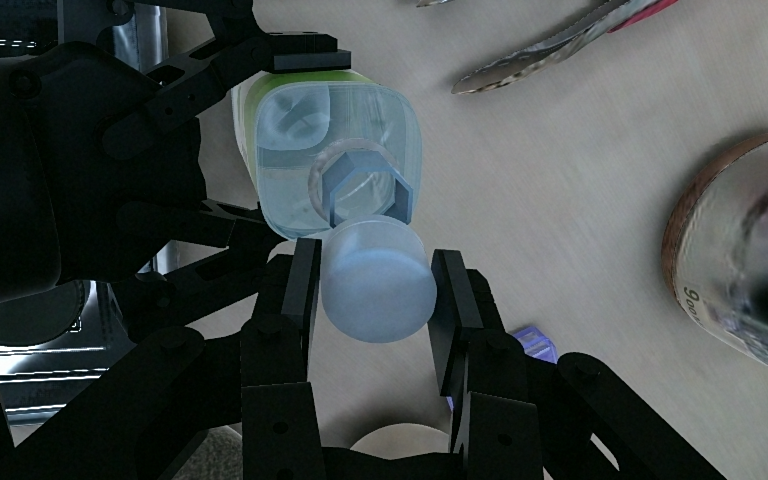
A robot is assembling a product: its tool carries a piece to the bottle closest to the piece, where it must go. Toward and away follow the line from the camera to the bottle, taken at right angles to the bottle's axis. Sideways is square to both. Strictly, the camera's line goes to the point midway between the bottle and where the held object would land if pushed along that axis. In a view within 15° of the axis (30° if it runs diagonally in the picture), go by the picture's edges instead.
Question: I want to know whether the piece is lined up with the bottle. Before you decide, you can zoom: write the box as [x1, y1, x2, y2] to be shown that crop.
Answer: [190, 60, 490, 360]
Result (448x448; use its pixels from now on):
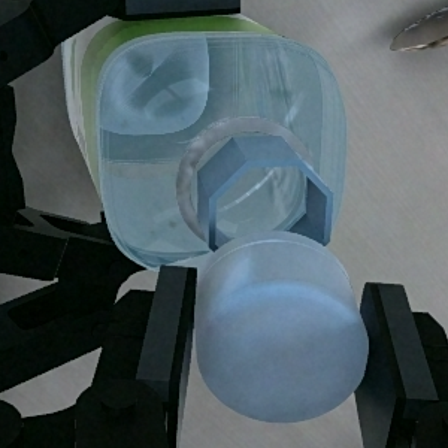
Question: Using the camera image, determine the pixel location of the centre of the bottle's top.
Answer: [270, 220]
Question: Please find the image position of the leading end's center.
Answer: [272, 300]
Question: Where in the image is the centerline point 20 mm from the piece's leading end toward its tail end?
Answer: [274, 359]
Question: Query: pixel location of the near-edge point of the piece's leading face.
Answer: [238, 236]
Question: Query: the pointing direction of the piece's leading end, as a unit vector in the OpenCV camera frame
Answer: [-0.03, -0.50, 0.86]
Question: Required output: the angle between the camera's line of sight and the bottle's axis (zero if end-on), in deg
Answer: 24.8°
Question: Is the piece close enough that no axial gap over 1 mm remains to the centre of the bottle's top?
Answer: No
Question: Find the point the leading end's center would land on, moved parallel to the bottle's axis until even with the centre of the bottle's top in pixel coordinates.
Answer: [263, 281]
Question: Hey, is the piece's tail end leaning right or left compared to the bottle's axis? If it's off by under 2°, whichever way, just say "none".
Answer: Left
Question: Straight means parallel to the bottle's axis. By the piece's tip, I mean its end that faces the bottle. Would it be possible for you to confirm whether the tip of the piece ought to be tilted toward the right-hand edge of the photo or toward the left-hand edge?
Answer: It ought to be tilted toward the left-hand edge.
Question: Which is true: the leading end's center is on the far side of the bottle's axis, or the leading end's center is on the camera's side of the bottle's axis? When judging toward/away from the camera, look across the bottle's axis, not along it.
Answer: Far side
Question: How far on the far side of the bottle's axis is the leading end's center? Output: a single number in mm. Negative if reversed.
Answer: 11.6
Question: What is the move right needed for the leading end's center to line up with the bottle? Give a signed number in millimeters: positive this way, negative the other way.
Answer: 7.1
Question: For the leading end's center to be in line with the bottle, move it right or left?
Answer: Right
